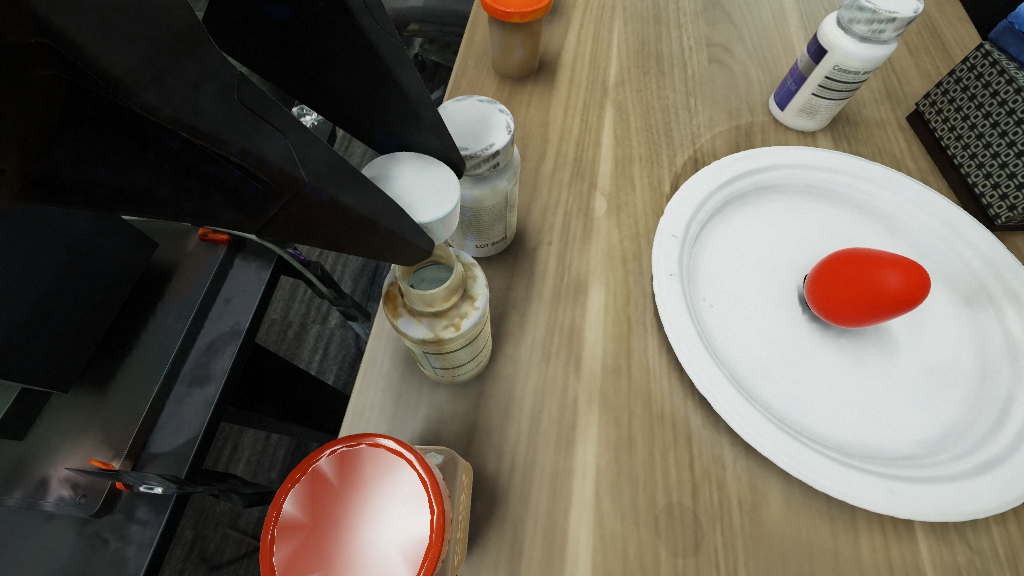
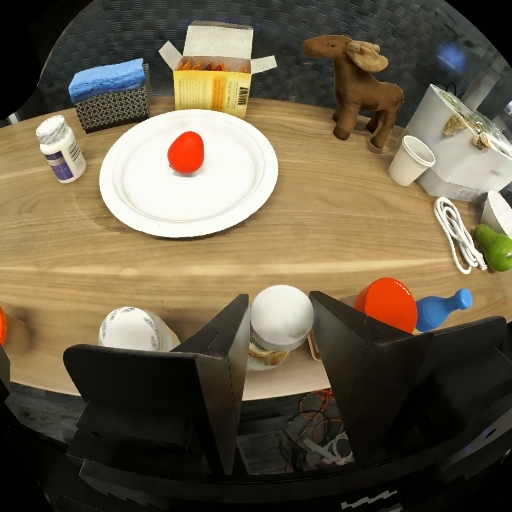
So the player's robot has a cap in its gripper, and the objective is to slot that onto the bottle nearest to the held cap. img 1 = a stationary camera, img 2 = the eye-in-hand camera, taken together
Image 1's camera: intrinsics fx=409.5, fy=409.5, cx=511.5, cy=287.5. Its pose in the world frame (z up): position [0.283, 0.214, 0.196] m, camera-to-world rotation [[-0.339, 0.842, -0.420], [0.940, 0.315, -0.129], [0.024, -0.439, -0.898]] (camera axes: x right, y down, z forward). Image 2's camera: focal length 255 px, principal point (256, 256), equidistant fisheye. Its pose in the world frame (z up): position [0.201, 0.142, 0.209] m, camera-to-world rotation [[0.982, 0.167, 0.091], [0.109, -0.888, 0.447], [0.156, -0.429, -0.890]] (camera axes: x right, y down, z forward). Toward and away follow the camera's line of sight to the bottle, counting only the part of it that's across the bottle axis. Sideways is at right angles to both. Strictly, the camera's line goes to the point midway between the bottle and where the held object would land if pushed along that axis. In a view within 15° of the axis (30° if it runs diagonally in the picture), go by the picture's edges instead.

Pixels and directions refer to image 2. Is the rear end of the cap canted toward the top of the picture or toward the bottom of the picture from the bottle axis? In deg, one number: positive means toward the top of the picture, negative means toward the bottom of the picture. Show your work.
Leading end at (280, 322)
10 mm back along its center line: (281, 314)
If it were straight, that would be at (286, 317)
The difference has a component of 3.6 px toward the top of the picture
At about 2.41 px/mm, that's 3.6 / 2.41 = 1.5 mm
Its rear end leans asin(1.5 / 10) = 9° that way, so its leading end points toward the bottom of the picture
=> +9
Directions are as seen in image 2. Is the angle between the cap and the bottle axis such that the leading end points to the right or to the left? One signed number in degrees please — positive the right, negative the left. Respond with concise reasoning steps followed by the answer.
Leading end at (280, 322)
10 mm back along its center line: (281, 314)
If it were straight, that would be at (286, 317)
The difference has a component of 4.1 px to the left
At about 2.4 px/mm, that's 4.1 / 2.4 = 1.7 mm
Its rear end leans asin(1.7 / 10) = 10° that way, so its leading end points to the right
=> +10
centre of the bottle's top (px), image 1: (426, 265)
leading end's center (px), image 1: (410, 212)
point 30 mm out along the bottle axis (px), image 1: (409, 213)
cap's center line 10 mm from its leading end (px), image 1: (410, 186)
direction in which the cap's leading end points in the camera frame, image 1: [-0.21, 0.54, 0.81]
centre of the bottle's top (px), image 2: (267, 333)
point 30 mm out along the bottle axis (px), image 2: (280, 323)
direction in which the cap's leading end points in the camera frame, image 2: [0.02, 0.56, 0.83]
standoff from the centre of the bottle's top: 30.4 mm
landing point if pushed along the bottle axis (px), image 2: (266, 332)
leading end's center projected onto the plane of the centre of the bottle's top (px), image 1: (427, 265)
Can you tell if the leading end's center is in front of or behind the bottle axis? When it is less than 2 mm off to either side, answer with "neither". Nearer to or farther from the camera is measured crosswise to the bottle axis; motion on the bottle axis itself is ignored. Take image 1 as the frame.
neither
